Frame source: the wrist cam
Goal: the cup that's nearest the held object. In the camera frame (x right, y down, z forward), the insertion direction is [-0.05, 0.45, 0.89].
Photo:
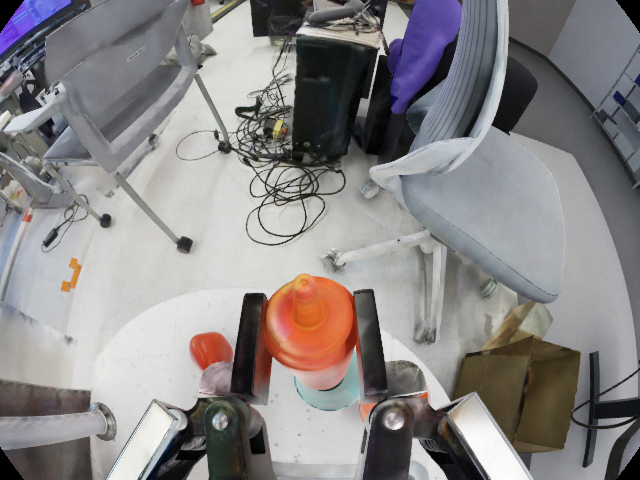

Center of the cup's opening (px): [331, 376]
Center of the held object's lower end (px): [320, 364]
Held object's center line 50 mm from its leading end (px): [318, 353]
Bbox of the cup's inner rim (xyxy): [295, 343, 365, 409]
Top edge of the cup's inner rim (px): [331, 342]
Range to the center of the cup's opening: 17.9 cm
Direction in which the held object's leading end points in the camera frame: [0.02, 0.55, 0.84]
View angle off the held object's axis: 6°
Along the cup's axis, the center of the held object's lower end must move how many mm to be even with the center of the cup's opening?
Hard to tell from nearly end-on: probably 3 to 22 mm. A side view would settle it.
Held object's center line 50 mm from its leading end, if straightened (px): [326, 365]
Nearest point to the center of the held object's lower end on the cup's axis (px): [332, 377]
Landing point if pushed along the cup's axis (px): [320, 364]
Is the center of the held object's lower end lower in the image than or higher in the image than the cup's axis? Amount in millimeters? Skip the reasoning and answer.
Higher, 8.8 mm
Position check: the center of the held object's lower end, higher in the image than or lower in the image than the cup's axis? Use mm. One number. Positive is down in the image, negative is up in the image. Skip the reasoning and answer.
-8.8
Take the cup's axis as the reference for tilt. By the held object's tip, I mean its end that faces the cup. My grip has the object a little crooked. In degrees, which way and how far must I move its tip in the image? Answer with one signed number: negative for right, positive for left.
4°
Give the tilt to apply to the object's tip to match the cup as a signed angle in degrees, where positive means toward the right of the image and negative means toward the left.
-4°
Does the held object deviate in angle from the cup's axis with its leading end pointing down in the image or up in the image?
Down
